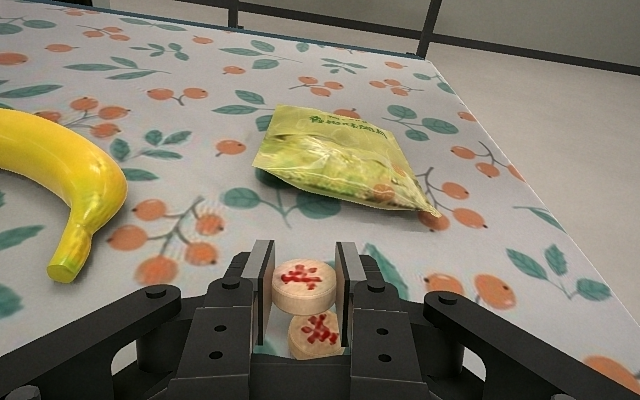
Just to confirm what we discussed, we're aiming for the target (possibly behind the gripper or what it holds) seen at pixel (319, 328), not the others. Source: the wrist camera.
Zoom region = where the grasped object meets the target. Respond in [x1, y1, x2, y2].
[210, 220, 390, 400]
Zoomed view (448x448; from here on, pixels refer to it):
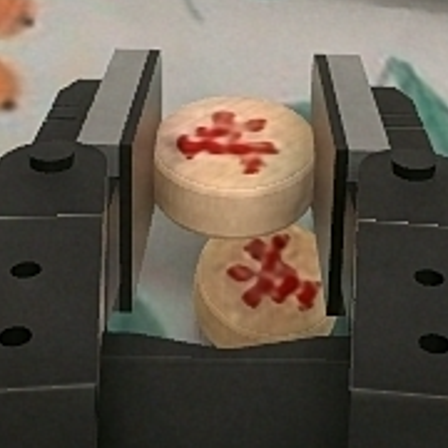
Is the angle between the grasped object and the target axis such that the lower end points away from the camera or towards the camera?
Towards
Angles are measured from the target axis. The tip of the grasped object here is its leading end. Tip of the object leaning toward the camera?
Yes
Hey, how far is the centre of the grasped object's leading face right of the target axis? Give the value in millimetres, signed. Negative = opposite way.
-8
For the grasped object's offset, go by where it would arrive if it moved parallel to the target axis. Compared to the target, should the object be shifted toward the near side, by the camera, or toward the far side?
Toward the far side, 6 mm.
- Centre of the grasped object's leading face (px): (234, 190)
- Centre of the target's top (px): (271, 271)
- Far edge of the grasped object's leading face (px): (247, 143)
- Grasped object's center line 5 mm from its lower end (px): (234, 162)
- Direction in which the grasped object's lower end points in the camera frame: [-0.03, 0.91, 0.41]
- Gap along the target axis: 23 mm
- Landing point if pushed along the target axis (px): (215, 287)
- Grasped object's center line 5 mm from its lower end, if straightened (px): (238, 167)
